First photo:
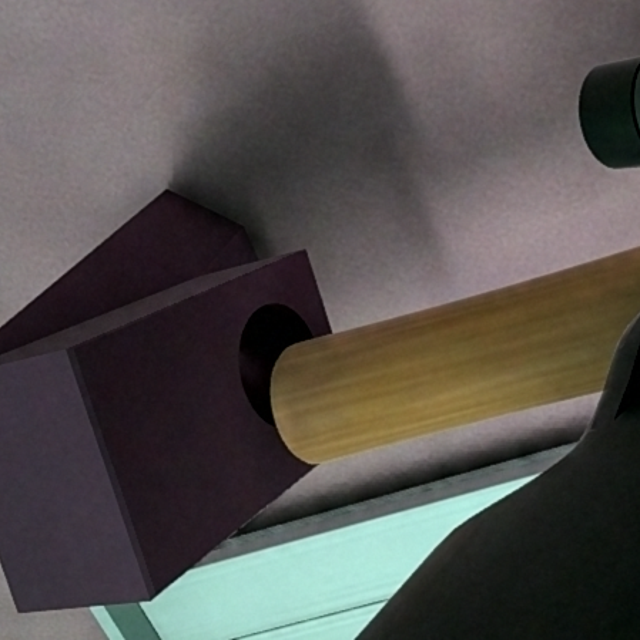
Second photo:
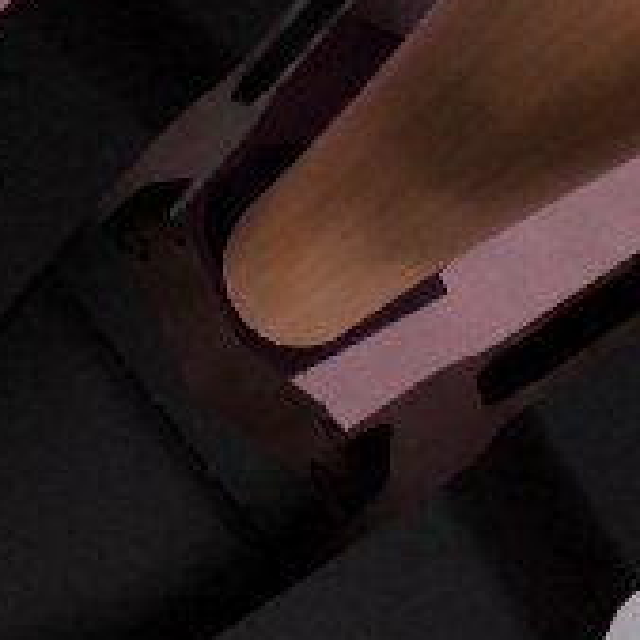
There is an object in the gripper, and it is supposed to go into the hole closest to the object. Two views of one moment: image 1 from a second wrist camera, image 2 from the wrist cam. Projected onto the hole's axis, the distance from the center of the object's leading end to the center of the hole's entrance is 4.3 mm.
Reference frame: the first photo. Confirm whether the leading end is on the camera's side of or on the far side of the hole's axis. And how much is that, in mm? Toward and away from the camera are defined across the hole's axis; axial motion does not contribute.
0 mm
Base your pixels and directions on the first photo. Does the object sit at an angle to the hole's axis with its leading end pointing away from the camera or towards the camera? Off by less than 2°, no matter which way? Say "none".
towards
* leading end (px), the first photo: (302, 404)
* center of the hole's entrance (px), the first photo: (281, 364)
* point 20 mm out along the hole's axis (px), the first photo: (354, 349)
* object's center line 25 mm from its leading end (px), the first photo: (400, 378)
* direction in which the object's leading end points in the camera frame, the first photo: [-0.91, 0.29, 0.28]
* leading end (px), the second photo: (296, 269)
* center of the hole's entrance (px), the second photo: (283, 219)
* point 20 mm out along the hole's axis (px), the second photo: (305, 197)
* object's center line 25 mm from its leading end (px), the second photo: (341, 232)
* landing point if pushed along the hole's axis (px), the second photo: (291, 272)
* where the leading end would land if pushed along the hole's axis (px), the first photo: (287, 407)
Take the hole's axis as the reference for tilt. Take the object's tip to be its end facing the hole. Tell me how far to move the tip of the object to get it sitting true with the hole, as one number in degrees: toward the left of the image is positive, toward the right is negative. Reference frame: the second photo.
-4.9°
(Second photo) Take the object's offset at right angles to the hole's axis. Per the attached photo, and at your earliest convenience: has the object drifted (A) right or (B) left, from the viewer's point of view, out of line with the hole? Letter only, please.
A
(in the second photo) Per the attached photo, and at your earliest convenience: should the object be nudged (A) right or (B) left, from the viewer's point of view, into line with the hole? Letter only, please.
B
